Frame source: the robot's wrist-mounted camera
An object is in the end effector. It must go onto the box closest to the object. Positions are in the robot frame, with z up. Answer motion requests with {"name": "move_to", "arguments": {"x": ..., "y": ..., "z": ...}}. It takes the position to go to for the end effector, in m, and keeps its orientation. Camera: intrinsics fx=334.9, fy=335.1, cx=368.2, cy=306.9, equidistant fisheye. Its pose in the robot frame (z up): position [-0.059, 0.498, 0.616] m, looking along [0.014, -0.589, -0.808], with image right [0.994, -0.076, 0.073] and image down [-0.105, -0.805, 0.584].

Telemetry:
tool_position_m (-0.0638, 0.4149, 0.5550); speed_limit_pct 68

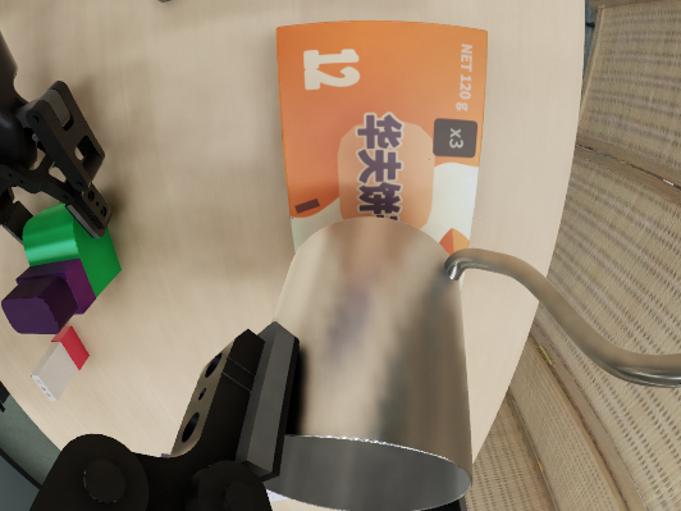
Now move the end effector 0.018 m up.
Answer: {"name": "move_to", "arguments": {"x": -0.0638, "y": 0.4149, "z": 0.5730}}
